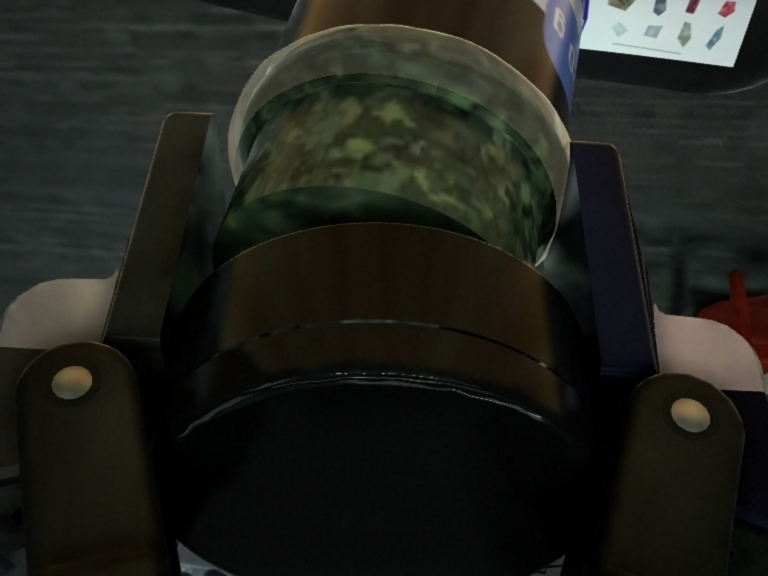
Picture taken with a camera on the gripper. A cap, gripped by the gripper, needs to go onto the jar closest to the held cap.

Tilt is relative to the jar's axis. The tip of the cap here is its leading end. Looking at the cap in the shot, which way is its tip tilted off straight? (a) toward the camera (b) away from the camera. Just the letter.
b

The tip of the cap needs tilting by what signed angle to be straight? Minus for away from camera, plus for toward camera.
+8°

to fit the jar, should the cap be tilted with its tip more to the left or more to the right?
right

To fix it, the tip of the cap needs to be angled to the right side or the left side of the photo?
It needs to be angled to the right side.

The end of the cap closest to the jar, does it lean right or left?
It leans left.

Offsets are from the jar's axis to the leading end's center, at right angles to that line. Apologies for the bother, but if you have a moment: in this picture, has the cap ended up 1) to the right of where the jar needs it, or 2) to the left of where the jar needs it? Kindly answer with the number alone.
1

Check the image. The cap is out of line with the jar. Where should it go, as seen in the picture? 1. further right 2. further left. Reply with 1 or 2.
2

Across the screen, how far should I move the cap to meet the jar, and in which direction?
3.6 mm to the left
